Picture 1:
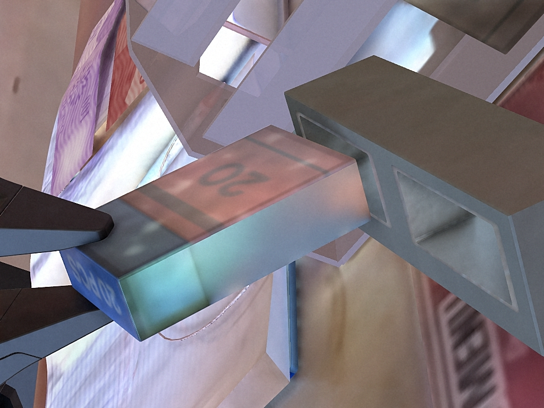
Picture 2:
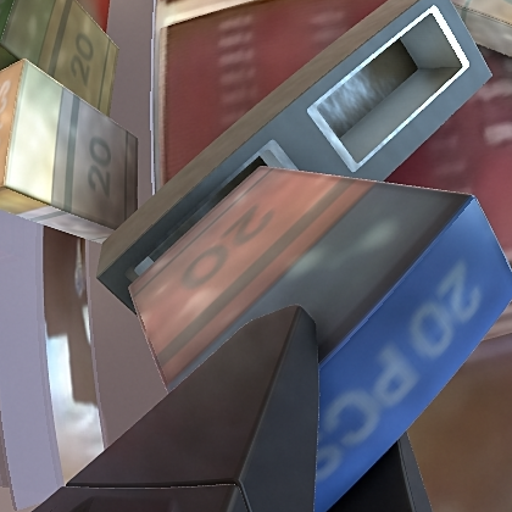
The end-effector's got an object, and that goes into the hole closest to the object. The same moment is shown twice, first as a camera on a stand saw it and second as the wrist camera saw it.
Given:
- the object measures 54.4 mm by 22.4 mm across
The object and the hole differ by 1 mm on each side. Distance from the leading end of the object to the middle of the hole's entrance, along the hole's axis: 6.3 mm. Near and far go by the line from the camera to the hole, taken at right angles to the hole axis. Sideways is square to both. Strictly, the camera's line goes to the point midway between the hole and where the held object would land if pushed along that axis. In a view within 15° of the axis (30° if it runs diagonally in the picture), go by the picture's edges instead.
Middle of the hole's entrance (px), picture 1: (341,166)
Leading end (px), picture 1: (319,170)
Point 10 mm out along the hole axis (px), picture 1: (314,178)
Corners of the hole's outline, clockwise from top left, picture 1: (299,114), (367,154), (387,223), (317,177)
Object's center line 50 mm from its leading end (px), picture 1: (190,235)
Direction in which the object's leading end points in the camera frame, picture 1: [0.83, -0.42, 0.36]
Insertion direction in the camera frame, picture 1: [0.89, -0.39, 0.24]
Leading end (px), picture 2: (218,251)
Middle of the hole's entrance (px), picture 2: (225,236)
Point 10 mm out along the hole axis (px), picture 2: (231,246)
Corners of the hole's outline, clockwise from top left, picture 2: (133,270), (268,147), (313,204), (186,320)
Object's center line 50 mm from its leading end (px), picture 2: (287,304)
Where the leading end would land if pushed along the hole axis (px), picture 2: (214,245)
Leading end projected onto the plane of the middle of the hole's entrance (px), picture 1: (335,163)

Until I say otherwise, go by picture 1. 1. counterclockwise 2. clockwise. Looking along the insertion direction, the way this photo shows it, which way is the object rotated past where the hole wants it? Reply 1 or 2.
2

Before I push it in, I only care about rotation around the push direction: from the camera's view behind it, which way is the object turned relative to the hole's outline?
Clockwise

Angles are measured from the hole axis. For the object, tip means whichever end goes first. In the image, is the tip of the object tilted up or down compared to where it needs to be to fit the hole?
up

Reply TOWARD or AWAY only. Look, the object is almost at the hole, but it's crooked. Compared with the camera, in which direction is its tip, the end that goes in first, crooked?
AWAY

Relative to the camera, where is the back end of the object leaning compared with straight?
Toward the camera

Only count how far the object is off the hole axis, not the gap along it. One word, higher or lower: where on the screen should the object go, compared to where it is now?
lower

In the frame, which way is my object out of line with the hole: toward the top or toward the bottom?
top

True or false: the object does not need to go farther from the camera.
True

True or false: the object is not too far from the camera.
False
